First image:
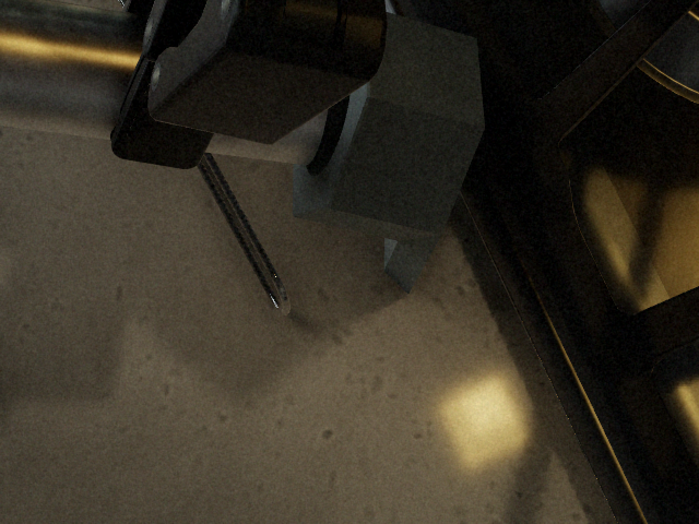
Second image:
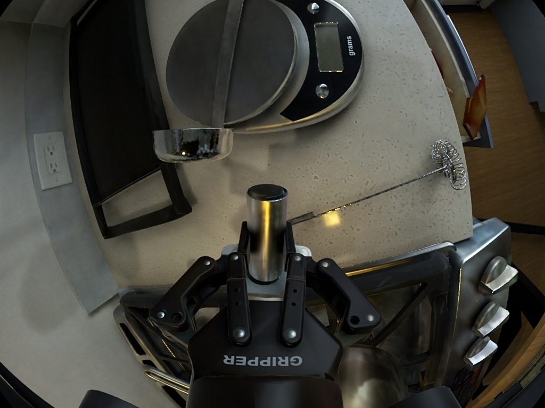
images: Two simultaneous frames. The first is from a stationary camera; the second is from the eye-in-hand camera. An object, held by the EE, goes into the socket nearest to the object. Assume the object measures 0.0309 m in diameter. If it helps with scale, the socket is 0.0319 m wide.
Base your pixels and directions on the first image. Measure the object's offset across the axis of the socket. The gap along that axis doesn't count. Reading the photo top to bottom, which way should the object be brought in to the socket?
Toward the bottom
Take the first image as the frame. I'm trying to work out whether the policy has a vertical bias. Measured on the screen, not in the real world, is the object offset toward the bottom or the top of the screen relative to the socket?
Top
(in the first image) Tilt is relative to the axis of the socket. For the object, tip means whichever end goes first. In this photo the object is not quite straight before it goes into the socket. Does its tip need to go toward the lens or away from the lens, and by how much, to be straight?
Away from the lens, 2°
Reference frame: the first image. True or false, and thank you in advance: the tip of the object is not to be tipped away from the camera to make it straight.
False
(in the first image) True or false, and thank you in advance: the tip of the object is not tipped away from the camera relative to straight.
True
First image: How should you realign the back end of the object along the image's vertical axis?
Tilt it up
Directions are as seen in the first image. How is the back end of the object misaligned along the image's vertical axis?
Tilted down
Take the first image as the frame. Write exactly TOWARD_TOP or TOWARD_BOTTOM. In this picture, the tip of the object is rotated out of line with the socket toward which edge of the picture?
TOWARD_TOP
